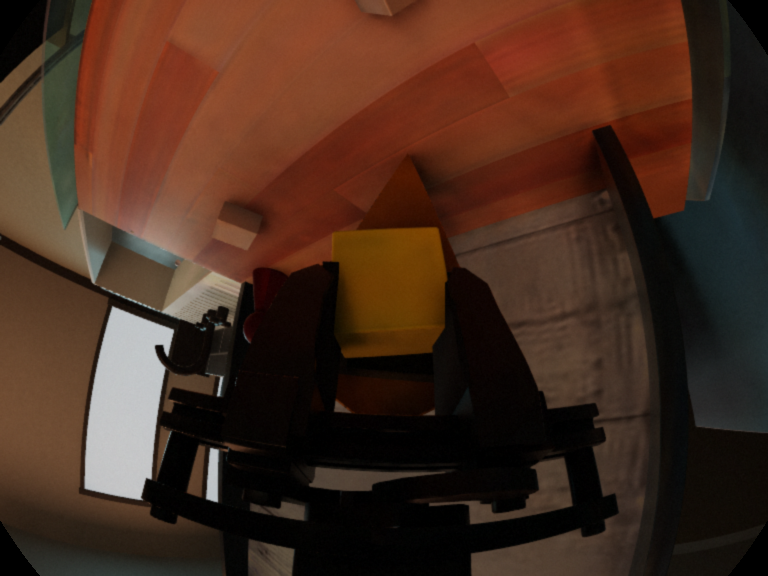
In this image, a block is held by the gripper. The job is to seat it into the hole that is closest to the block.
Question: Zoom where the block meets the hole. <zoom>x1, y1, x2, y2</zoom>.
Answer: <zoom>320, 220, 510, 410</zoom>
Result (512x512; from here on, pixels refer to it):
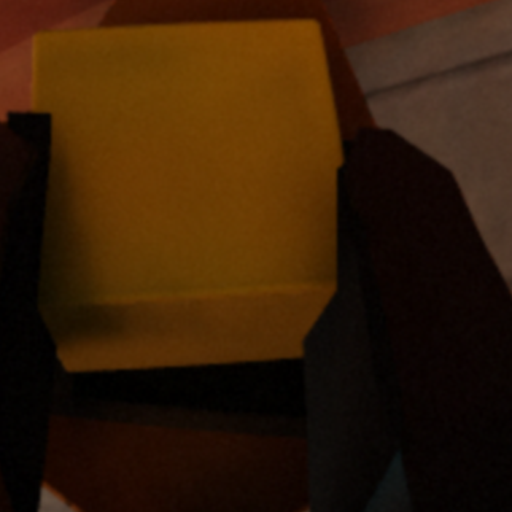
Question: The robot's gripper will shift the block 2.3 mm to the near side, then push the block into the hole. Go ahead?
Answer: Not yet. Swing the block's back end 4.2° left, pivoting on its leading end. Twist it 9.7° clockwise, as seen from its back end. Then make that move, and guide it straight in.
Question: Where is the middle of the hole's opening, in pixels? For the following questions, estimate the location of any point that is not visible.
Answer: (194, 277)
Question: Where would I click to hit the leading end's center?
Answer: (179, 252)
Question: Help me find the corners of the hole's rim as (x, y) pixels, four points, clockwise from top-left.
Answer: (82, 150), (332, 167), (321, 418), (45, 393)
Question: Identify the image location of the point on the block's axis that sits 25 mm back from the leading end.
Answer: (187, 166)
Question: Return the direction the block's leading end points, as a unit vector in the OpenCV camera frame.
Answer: [-0.02, 0.41, 0.91]
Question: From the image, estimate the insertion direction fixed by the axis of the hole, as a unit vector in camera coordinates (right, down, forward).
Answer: [0.05, 0.40, 0.91]
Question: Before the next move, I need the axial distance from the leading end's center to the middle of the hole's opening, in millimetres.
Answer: 3.6 mm
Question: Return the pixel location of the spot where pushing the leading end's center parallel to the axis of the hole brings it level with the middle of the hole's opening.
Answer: (180, 261)
